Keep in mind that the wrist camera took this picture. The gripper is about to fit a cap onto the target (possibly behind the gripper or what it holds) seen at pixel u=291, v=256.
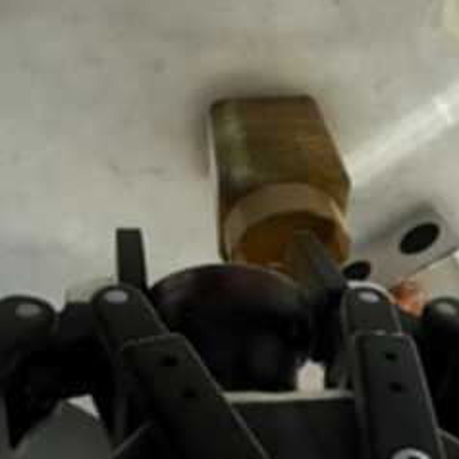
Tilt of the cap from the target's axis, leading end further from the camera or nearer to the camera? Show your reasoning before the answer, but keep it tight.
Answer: Leading end at (221, 311)
20 mm back along its center line: (224, 376)
If it were straight, that would be at (228, 373)
The difference has a component of 2.6 px further from the camera
At about 2.27 px/mm, that's 2.6 / 2.27 = 1.1 mm
Its tail end leans asin(1.1 / 20) = 3° that way, so its leading end points nearer to the camera
Final answer: nearer

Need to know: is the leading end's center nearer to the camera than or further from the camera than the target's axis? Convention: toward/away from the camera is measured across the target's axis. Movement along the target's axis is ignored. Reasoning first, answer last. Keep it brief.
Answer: Leading end at (221, 311), target at (291, 256)
Gap along the axis ≈ 26.2 mm
Pushed straight on, it lands at (212, 244)
Its miss has a component of 28.3 px nearer to the camera
Scale that way ≈ 2.35 px/mm
Offset = 28.3 / 2.35 = 12.0 mm
Final answer: nearer

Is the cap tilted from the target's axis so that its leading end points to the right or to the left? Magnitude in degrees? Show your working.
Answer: Leading end at (221, 311)
20 mm back along its center line: (224, 376)
If it were straight, that would be at (228, 373)
The difference has a component of 5.3 px to the left
At about 4.07 px/mm, that's 5.3 / 4.07 = 1.3 mm
Its tail end leans asin(1.3 / 20) = 4° that way, so its leading end points to the right
Final answer: right, 4 degrees
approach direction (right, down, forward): [0.02, -0.64, 0.77]
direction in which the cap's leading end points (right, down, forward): [0.07, -0.69, 0.72]
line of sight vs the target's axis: 46 degrees
